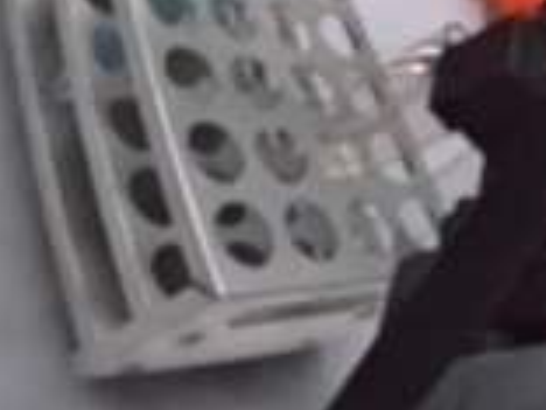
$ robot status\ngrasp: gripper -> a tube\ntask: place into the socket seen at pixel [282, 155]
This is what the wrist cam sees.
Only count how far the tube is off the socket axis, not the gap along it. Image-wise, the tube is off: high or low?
Low

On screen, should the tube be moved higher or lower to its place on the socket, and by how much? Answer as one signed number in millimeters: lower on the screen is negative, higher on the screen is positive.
+8 mm

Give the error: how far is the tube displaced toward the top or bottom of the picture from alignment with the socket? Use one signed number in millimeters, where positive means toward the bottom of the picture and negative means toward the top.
+8 mm

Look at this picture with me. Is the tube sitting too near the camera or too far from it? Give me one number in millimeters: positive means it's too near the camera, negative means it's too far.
+8 mm

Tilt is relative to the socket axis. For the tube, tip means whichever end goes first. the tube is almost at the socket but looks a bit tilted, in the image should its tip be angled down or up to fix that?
its tip should be angled down.

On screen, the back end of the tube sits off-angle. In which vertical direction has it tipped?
Down

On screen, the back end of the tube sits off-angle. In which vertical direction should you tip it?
Up
